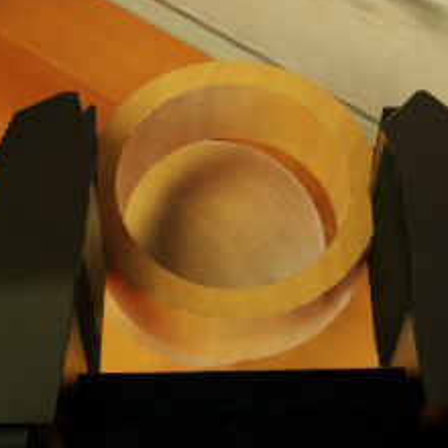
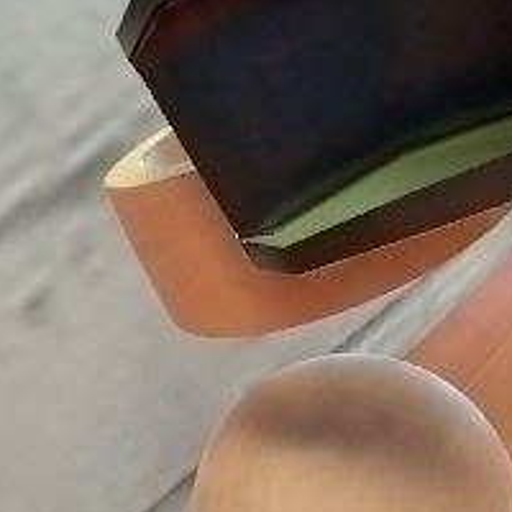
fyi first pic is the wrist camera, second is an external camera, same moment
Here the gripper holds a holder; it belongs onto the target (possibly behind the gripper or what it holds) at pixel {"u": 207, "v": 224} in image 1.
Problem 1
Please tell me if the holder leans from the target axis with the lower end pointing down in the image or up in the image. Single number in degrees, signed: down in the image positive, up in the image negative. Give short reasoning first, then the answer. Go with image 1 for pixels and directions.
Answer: Lower end at [230, 230]
10 mm back along its center line: [231, 198]
If it were straight, that would be at [233, 214]
The difference has a component of 15.9 px up in the image
At about 6.85 px/mm, that's 15.9 / 6.85 = 2.3 mm
Its back end leans asin(2.3 / 10) = 13° that way, so its lower end points down in the image
=> +13
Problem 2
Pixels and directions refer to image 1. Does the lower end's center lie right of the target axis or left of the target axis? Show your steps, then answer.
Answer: Lower end at [230, 230], target at [207, 224]
Gap along the axis ≈ 16.1 mm
Pushed straight on, it lands at [226, 252]
Its miss has a component of 18.4 px right
Scale that way ≈ 6.09 px/mm
Offset = 18.4 / 6.09 = 3.0 mm
=> Right
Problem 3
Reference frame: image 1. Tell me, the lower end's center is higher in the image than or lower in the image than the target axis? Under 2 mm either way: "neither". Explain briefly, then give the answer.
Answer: Lower end at [230, 230], target at [207, 224]
Gap along the axis ≈ 16.1 mm
Pushed straight on, it lands at [226, 252]
Its miss has a component of 27.6 px down in the image
Scale that way ≈ 5.98 px/mm
Offset = 27.6 / 5.98 = 4.6 mm
=> Lower
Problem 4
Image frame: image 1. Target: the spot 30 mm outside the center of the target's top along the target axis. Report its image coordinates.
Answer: [212, 175]
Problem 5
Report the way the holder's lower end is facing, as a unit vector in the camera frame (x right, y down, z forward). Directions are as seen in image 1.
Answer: [0.00, 0.53, 0.85]
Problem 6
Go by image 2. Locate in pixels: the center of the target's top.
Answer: [324, 379]
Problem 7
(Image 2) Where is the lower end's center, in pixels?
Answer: [344, 227]
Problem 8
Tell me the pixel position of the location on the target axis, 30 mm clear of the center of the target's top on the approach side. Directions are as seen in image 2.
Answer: [276, 111]
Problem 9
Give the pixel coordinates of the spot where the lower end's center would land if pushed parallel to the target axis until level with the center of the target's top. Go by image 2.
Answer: [365, 361]
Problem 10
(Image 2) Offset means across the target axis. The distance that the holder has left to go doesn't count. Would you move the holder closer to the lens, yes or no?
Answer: Yes
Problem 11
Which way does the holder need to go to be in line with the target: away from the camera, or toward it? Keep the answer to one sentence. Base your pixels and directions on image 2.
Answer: It needs to go toward the camera.
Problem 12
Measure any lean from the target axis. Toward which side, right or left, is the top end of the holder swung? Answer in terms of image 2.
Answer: left
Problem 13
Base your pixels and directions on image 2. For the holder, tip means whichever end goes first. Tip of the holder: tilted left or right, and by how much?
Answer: Right by 13°
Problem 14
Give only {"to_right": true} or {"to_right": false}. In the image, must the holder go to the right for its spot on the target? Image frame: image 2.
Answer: {"to_right": false}
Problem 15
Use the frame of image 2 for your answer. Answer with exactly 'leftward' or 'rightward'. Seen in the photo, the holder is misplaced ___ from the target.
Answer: rightward
